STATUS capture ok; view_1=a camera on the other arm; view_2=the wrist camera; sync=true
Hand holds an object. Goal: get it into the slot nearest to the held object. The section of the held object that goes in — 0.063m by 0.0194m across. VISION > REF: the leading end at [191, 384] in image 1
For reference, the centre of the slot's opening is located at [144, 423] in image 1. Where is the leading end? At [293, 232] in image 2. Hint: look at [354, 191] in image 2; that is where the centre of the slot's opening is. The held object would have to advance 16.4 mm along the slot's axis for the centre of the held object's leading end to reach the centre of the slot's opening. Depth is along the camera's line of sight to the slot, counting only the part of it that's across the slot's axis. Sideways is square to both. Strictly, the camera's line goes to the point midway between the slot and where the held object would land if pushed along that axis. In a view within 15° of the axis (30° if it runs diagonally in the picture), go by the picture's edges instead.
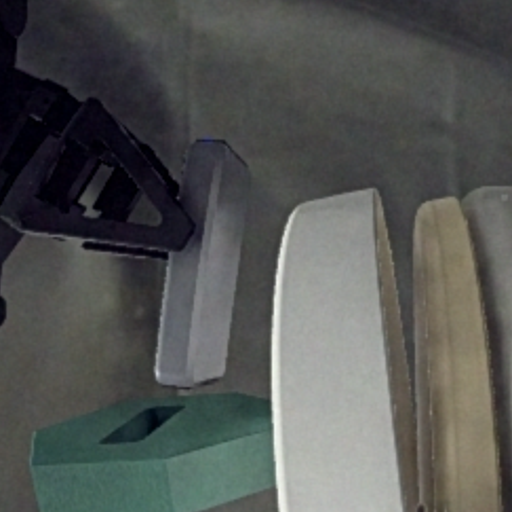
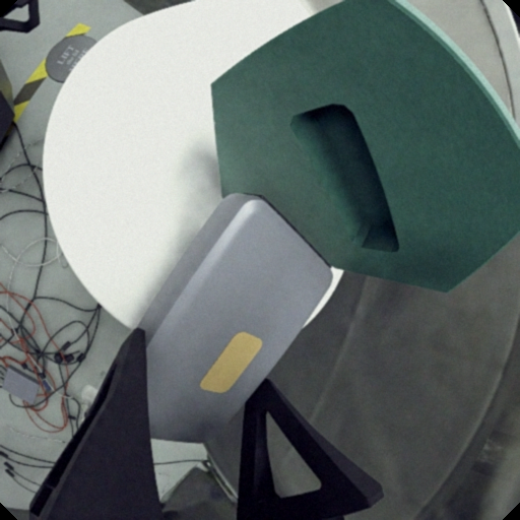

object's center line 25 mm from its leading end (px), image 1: [196, 334]
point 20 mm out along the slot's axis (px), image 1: [138, 384]
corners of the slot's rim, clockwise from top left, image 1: [94, 444], [147, 407], [187, 404], [140, 442]
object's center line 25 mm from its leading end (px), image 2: [259, 281]
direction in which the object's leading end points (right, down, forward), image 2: [0.57, -0.82, 0.07]
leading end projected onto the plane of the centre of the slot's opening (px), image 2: [311, 206]
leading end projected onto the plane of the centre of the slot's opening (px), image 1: [195, 415]
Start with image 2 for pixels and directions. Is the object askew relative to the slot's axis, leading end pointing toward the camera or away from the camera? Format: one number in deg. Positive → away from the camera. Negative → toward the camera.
-14
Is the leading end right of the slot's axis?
no
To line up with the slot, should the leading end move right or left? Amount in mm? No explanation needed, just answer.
right, 12 mm
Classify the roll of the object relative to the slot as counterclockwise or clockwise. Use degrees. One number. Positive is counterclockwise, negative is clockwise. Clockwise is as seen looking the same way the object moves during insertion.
1
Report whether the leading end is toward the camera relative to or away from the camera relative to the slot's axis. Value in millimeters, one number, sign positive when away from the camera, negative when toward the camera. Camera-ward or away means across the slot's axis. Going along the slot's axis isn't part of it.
24
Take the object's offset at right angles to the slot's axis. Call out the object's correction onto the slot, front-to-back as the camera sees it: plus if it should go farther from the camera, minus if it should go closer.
-24 mm
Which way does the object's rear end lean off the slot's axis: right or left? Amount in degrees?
left, 1°
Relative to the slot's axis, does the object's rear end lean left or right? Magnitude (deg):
left, 1°
